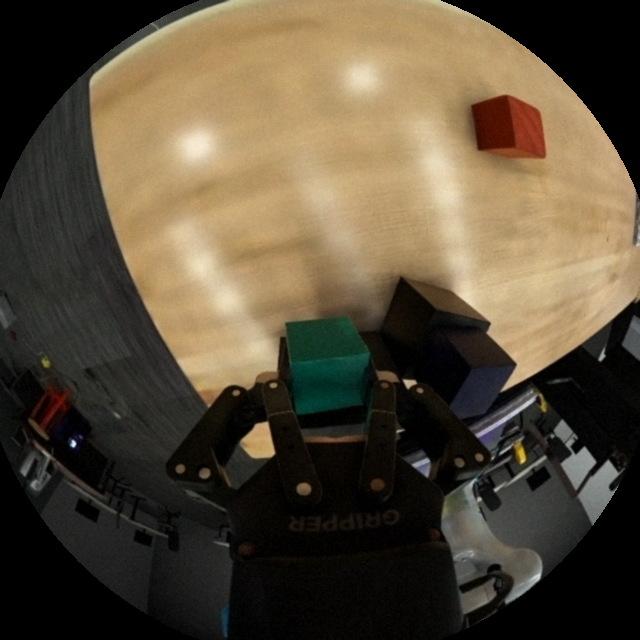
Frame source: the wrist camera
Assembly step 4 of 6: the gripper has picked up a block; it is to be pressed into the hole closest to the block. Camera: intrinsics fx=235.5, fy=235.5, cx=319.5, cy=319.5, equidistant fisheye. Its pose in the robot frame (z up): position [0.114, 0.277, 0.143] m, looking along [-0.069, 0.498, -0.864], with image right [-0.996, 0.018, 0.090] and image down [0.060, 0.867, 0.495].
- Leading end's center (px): (324, 388)

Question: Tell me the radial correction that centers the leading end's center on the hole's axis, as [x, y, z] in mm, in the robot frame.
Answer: [-19.9, 0.0, 0.3]
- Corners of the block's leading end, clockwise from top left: (290, 372), (346, 365), (363, 405), (296, 416)
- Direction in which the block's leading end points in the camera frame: [0.01, 0.87, 0.49]

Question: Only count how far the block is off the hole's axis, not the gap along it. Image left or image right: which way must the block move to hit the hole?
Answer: Image right

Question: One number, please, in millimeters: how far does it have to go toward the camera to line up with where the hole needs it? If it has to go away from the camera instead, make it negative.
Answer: -3 mm

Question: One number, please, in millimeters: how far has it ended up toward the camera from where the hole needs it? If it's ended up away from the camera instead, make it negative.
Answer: +3 mm

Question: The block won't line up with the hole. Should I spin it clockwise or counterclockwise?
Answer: Spin it 6° clockwise.

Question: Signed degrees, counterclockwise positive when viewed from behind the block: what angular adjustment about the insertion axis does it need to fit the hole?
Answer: -6
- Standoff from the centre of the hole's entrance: 2 mm
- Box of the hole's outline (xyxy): [316, 365, 390, 415]

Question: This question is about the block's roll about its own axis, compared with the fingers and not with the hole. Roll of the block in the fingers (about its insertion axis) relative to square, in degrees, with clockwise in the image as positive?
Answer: -9°

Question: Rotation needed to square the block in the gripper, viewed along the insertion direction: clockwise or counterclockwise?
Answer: Clockwise
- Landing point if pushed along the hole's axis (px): (324, 390)

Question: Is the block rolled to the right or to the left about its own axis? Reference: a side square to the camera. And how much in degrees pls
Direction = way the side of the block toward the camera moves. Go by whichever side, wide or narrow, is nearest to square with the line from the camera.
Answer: 12 deg right

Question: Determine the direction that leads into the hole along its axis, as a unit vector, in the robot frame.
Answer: [0.00, 1.00, 0.00]

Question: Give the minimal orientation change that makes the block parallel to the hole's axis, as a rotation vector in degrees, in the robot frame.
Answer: [0, 0, 1]
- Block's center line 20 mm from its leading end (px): (324, 368)
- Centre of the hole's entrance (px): (350, 387)
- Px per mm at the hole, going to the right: 1.3

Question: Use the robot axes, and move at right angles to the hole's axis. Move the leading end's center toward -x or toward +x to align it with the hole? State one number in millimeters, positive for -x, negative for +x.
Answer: 20
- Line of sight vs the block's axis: 44 deg
